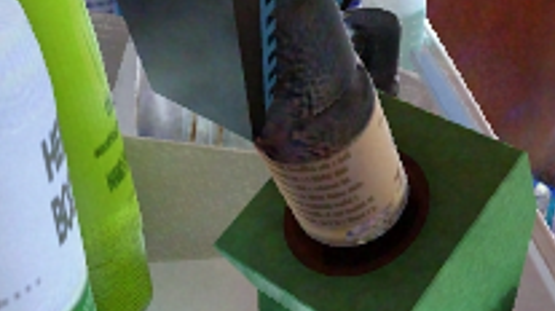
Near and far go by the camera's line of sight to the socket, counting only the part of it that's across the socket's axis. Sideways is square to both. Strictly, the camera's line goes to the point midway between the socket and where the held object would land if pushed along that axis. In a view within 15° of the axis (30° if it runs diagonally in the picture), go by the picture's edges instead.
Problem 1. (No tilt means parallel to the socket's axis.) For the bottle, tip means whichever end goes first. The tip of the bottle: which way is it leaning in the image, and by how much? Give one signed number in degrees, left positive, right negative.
3.7°
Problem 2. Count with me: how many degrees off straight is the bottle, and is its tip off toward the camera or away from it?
3.0 degrees, away from the camera.
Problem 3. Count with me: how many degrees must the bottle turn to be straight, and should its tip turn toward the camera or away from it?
3.0 degrees, toward the camera.
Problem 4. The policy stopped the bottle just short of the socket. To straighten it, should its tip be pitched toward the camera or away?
Its tip should be pitched toward the camera.
